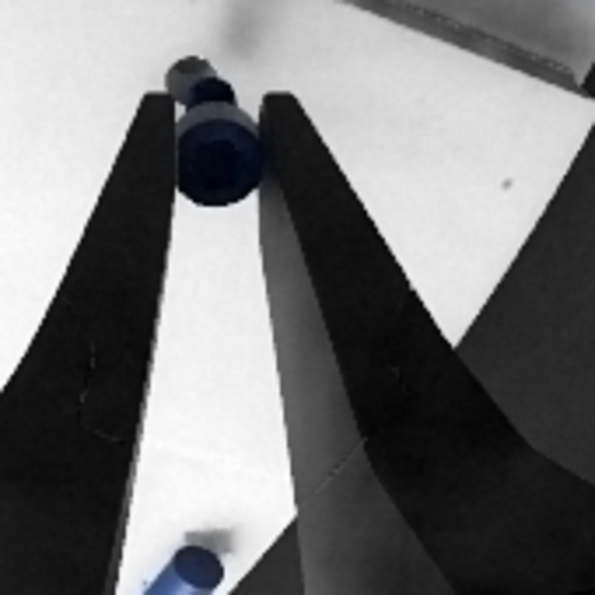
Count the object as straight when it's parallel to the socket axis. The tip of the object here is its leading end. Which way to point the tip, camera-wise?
Toward the camera.
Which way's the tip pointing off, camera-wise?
Away from the camera.
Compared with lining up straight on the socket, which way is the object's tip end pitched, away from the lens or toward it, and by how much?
Away from the lens, 6°
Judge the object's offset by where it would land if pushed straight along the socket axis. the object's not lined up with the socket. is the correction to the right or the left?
to the left
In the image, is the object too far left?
No
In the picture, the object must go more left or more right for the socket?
More left
